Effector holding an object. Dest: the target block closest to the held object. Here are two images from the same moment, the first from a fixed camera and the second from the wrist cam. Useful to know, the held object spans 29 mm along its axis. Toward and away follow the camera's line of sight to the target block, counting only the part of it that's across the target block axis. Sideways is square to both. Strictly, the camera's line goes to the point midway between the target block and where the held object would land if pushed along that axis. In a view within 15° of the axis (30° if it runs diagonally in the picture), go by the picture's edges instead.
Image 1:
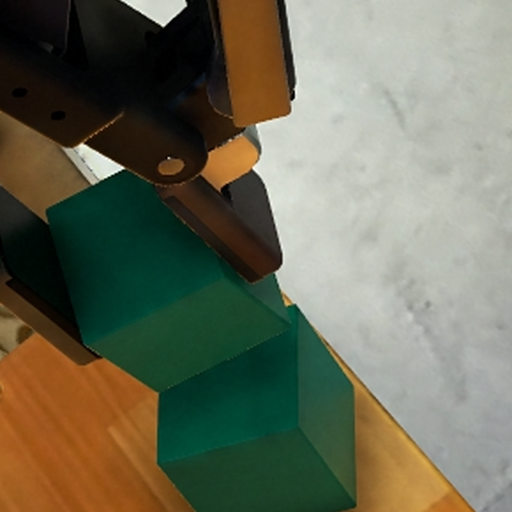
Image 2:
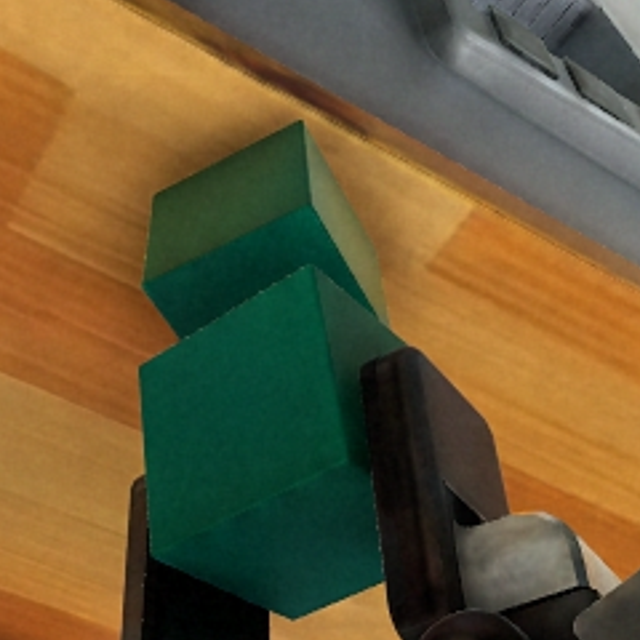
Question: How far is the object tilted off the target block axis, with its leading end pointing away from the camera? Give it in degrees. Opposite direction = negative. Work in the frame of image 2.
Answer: -15

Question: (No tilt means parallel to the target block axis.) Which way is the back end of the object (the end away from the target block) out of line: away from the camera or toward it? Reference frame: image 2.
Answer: Away from the camera

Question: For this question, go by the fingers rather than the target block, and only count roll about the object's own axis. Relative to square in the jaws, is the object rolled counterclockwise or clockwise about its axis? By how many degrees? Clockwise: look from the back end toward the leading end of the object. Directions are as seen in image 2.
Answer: counterclockwise, 1°

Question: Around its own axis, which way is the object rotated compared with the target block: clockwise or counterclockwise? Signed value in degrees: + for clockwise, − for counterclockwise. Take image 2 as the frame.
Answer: -10

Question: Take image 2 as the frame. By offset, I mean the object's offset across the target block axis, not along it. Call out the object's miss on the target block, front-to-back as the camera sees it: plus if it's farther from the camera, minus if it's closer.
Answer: -7 mm

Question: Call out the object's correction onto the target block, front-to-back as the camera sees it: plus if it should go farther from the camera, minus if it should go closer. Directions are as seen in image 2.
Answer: +7 mm
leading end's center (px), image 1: (204, 294)
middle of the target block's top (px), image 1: (226, 382)
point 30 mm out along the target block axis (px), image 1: (157, 291)
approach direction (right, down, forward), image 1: [0.41, 0.57, 0.71]
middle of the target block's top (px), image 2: (270, 318)
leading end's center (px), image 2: (285, 362)
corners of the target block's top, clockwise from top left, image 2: (137, 287), (310, 202), (396, 348), (234, 418)
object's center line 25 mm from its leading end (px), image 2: (312, 522)
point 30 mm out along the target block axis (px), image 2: (274, 447)
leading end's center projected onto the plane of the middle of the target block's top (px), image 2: (281, 282)
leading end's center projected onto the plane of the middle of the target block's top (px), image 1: (248, 355)

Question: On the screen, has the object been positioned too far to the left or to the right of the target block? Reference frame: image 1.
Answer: It has been positioned too far to the right.

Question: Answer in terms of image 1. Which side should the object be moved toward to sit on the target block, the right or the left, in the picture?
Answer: left

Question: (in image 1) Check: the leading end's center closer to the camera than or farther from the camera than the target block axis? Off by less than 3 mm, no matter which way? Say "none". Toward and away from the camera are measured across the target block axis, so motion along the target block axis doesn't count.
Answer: none
